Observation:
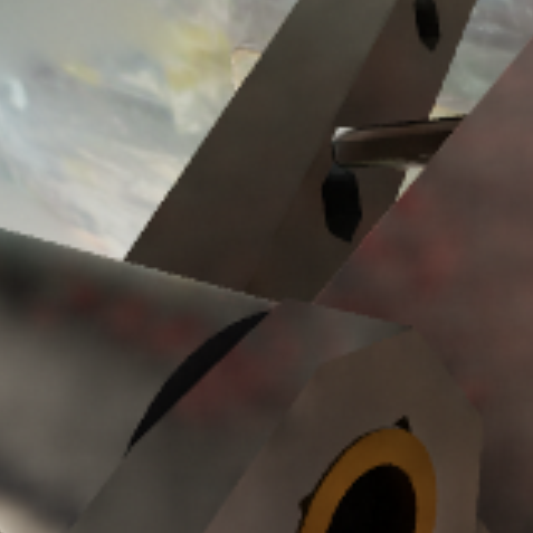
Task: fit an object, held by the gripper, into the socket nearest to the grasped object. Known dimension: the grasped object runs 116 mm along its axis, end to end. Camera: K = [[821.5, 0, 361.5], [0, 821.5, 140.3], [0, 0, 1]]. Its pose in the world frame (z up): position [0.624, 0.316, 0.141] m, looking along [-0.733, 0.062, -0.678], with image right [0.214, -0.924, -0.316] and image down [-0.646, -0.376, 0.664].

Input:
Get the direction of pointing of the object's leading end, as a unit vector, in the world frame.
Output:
[-0.61, 0.79, -0.07]
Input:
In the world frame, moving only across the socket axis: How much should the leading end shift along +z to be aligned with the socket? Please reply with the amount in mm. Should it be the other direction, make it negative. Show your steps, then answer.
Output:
Move down in the image ≈ 7.1 mm, along [-0.60, -0.42, 0.67]
Move farther from the camera ≈ 2.4 mm, along [-0.55, -0.39, -0.74]
z: 7.1 × 0.67 + 2.4 × -0.74 = 3.0 mm
So: 3.0
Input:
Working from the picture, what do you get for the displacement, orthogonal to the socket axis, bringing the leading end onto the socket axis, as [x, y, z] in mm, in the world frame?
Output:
[-5.6, -4.0, 3.0]
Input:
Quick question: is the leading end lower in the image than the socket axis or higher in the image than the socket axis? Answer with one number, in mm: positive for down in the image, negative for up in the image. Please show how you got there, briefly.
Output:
Leading end at [340, 148], socket at [342, 202]
Gap along the axis ≈ 1.5 mm
Pushed straight in, it lands at [330, 148]
Its miss has a component of 54.0 px up in the image
Scale that way ≈ 7.58 px/mm
Offset = 54.0 / 7.58 = 7.1 mm
So: -7.1
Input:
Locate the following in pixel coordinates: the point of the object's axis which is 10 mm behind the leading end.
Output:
[407, 144]
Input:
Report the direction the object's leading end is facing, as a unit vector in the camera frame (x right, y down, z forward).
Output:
[-0.83, 0.05, 0.55]
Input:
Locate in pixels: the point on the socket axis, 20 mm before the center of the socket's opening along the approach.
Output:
[484, 197]
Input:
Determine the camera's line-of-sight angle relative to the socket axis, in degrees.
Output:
60°
